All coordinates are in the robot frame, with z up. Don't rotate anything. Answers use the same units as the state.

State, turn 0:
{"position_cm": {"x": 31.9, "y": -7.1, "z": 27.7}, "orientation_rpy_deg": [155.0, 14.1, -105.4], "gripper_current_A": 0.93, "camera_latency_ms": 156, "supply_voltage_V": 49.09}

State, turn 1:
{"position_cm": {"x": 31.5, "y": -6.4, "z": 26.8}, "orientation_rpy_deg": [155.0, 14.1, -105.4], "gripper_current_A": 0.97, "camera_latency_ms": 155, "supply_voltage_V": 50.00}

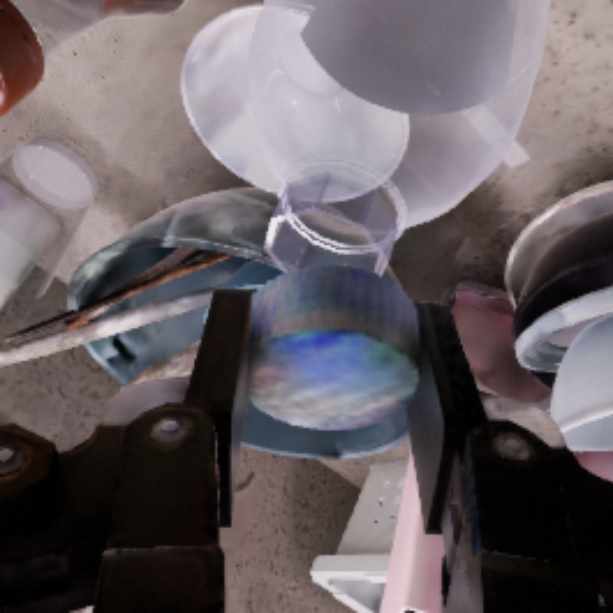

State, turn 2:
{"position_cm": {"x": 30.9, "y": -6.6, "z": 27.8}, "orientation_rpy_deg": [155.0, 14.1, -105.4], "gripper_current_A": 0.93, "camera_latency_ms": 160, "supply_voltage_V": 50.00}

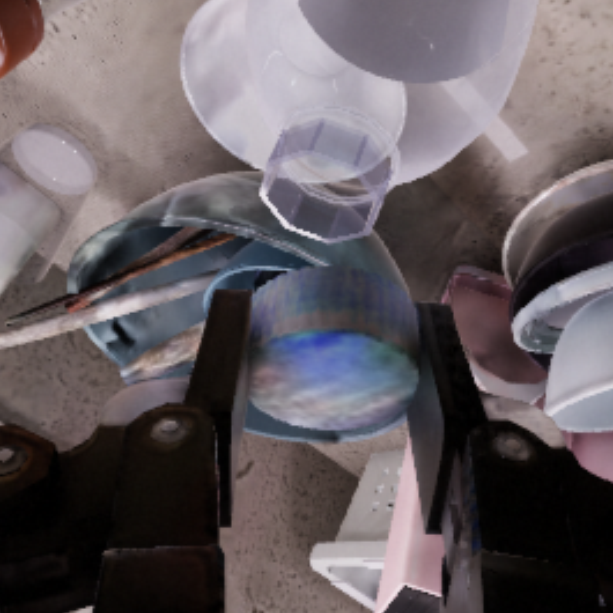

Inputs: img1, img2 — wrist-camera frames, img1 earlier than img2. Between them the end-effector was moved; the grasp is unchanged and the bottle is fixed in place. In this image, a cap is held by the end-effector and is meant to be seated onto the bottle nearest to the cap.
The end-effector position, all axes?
{"x": 30.9, "y": -6.6, "z": 27.8}

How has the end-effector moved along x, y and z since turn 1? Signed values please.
{"x": -0.6, "y": -0.2, "z": 1.0}

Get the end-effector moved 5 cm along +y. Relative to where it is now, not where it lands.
{"x": 0.0, "y": 5.0, "z": 0.0}
